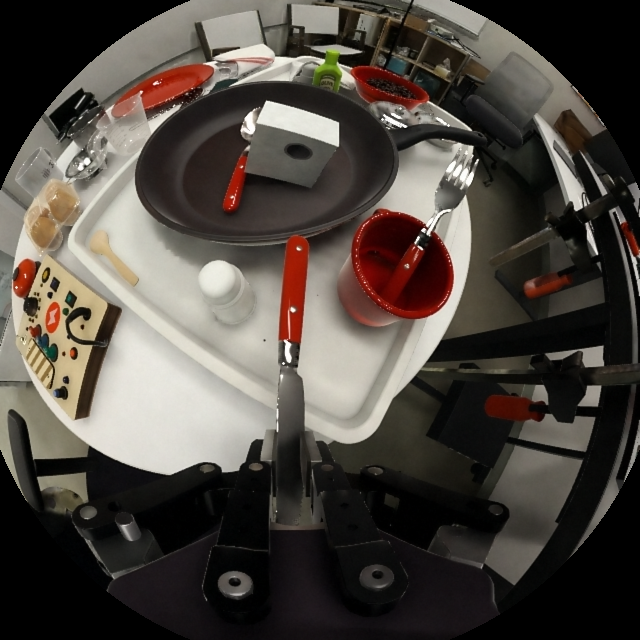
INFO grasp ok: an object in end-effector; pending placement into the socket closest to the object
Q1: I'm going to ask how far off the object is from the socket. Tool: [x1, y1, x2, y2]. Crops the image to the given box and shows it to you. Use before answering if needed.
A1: [180, 100, 460, 380]
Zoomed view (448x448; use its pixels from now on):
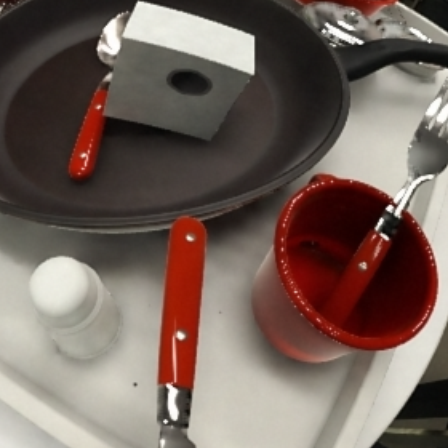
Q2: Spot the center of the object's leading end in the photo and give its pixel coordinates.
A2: (189, 219)
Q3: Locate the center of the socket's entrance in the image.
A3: (189, 82)
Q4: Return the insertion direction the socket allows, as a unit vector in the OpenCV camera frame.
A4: [0.05, -0.98, 0.19]
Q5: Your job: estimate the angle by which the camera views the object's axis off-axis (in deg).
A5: 44 deg
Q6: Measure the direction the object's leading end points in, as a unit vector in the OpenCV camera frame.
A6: [0.01, -0.90, 0.44]
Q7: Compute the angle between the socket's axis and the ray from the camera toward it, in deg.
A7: 39 deg
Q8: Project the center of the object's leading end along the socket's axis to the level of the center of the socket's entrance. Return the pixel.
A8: (205, 84)
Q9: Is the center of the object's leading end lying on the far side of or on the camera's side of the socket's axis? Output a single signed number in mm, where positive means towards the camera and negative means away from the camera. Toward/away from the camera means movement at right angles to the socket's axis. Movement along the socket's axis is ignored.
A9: 0.0
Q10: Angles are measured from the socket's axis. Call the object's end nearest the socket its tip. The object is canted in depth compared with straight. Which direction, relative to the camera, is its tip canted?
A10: Away from the camera
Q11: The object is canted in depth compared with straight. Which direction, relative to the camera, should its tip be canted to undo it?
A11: Toward the camera
